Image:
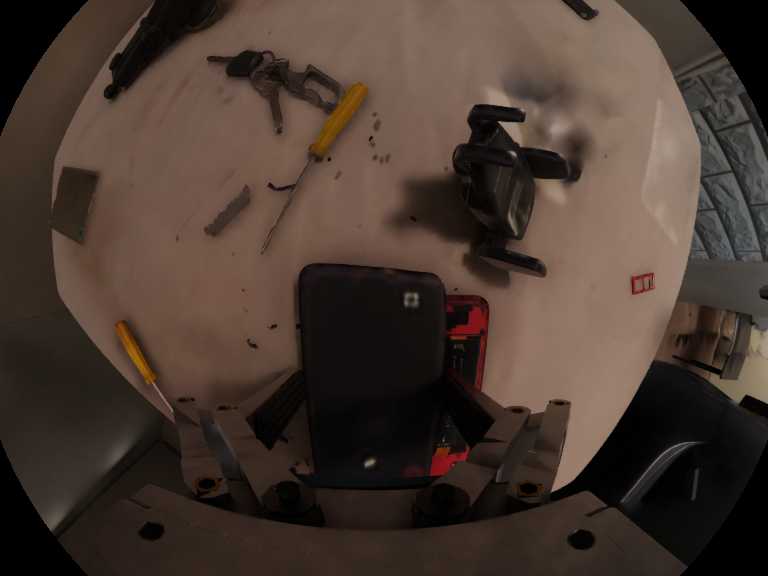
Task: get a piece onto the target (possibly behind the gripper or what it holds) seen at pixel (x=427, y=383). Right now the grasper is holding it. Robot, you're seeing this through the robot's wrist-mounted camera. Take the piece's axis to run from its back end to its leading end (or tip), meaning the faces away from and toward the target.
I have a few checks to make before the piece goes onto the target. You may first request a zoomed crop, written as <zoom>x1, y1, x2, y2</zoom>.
<zoom>150, 156, 570, 576</zoom>
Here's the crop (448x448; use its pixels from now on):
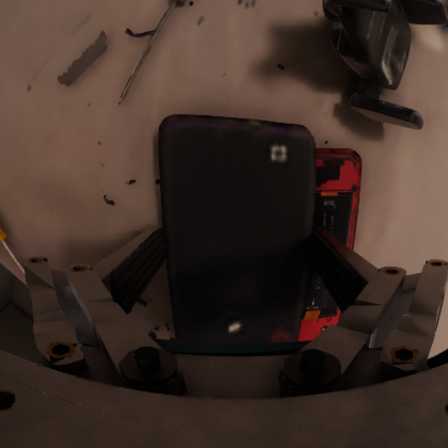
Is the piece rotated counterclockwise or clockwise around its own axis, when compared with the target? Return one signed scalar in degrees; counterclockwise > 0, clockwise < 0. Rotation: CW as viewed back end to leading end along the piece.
-0.6
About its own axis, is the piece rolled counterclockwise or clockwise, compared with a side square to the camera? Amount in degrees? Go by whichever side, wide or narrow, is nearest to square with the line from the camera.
counterclockwise, 1.4 deg
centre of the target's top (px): [295, 242]
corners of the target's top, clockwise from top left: [233, 153], [360, 153], [342, 308], [234, 314]
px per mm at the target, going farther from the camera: 1.5
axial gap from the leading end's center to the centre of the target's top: 10.5 mm
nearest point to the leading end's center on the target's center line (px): [298, 250]
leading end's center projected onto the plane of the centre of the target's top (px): [236, 257]
